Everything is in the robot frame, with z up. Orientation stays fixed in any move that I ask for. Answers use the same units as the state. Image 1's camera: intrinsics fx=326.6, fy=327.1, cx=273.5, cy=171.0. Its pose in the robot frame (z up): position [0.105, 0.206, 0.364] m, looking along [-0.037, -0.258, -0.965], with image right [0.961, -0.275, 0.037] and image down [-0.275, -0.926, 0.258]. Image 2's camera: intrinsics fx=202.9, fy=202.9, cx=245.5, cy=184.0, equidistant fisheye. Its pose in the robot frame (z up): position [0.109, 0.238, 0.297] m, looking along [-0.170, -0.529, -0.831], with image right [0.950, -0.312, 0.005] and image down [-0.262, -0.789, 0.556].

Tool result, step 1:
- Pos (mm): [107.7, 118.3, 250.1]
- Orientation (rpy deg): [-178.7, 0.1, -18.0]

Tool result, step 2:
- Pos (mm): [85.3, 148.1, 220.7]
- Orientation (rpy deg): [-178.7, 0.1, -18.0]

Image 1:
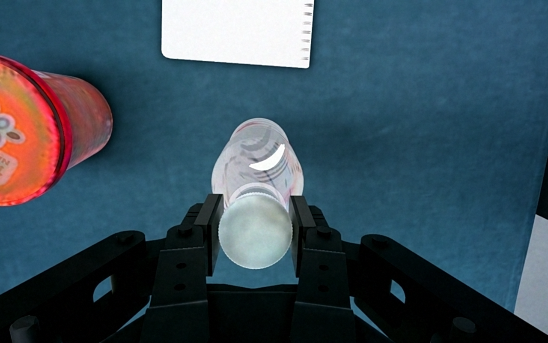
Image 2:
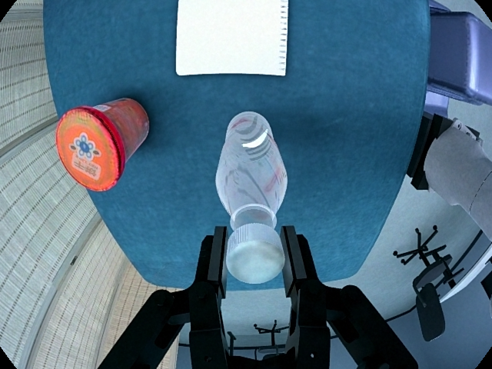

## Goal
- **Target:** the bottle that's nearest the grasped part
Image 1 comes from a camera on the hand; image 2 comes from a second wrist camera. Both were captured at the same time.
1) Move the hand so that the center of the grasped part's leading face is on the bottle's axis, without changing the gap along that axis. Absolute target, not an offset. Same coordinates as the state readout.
[85.3, 147.9, 220.7]

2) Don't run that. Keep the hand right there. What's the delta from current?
[0.0, 0.0, 0.0]

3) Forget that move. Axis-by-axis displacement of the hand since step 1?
[-22.4, 29.8, -29.4]
